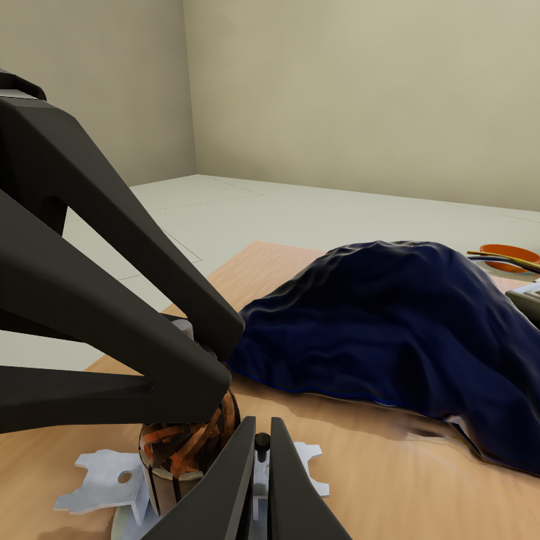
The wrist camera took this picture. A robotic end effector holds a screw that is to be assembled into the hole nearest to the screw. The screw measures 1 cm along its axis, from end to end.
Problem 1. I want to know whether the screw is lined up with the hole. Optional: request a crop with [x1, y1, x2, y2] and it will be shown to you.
[200, 400, 300, 500]
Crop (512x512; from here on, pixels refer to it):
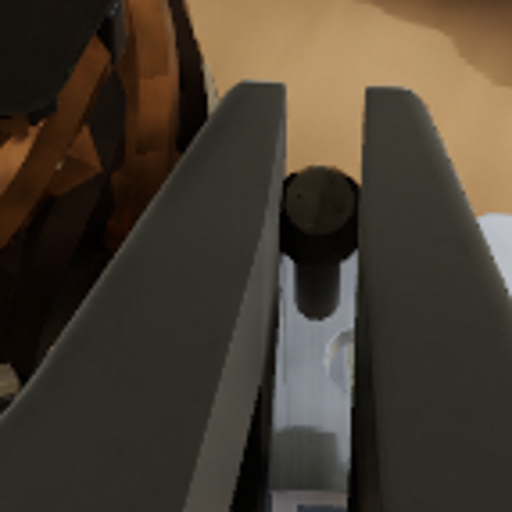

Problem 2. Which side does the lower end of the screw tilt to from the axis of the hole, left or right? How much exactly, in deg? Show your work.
Lower end at (317, 302)
10 mm back along its center line: (319, 199)
If it were straight, that would be at (316, 185)
The difference has a component of 2.7 px right
At about 17.54 px/mm, that's 2.7 / 17.54 = 0.2 mm
Its rear end leans asin(0.2 / 10) = 1° that way, so its lower end points left
Answer: 1° left

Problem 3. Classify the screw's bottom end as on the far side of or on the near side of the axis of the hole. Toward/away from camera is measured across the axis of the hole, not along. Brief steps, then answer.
Lower end at (317, 302), hole at (360, 360)
Gap along the axis ≈ 7.7 mm
Pushed straight in, it lands at (317, 385)
Its miss has a component of 24.8 px to the near side
Scale that way ≈ 16.01 px/mm
Offset = 24.8 / 16.01 = 1.5 mm
Answer: near side

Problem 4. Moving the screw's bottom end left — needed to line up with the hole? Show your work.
Lower end at (317, 302), hole at (360, 360)
Gap along the axis ≈ 7.7 mm
Pushed straight in, it lands at (317, 385)
Its miss has a component of 42.8 px left
Scale that way ≈ 16.08 px/mm
Offset = 42.8 / 16.08 = 2.7 mm
Answer: no
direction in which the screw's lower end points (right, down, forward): [-0.02, 0.87, 0.50]
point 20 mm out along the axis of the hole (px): (363, 133)
